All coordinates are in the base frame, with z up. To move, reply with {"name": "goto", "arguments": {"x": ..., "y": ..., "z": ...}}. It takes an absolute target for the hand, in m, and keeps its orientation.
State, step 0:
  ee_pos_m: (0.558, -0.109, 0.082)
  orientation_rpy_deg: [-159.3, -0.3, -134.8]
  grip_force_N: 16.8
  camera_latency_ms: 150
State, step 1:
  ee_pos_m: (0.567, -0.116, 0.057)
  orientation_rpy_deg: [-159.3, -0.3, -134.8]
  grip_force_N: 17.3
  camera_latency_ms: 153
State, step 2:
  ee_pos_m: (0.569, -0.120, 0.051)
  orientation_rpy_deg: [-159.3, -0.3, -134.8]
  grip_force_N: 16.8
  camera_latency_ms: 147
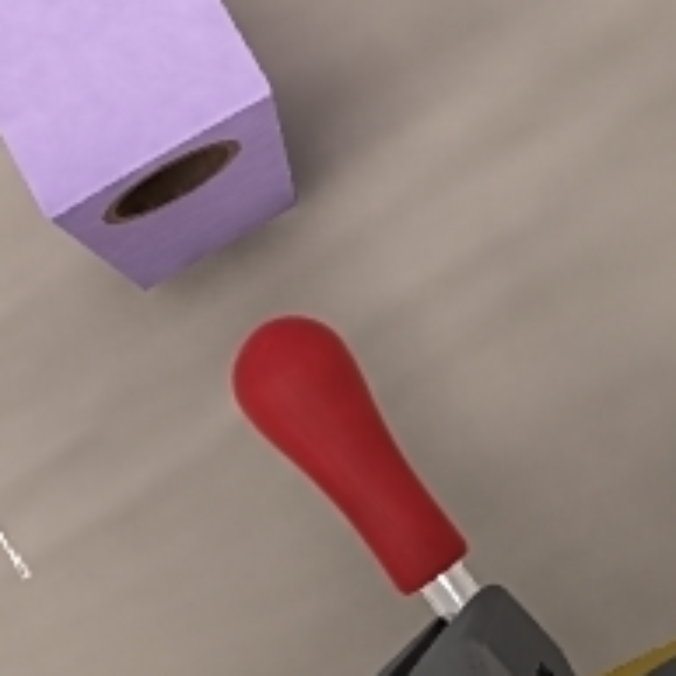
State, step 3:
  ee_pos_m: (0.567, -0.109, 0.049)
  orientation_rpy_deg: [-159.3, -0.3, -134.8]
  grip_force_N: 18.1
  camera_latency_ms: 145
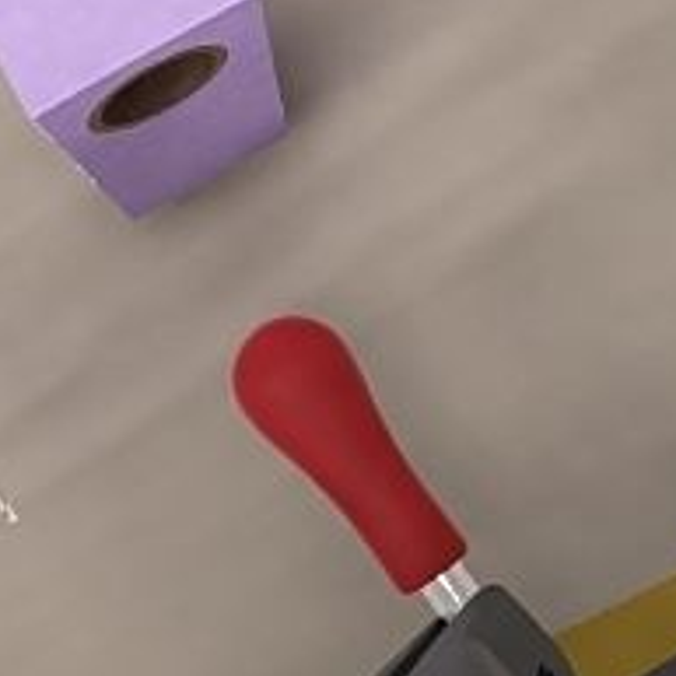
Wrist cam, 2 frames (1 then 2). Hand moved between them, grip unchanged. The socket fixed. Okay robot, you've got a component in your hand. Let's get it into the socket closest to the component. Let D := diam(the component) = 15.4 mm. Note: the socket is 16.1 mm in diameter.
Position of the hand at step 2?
(0.569, -0.120, 0.051)
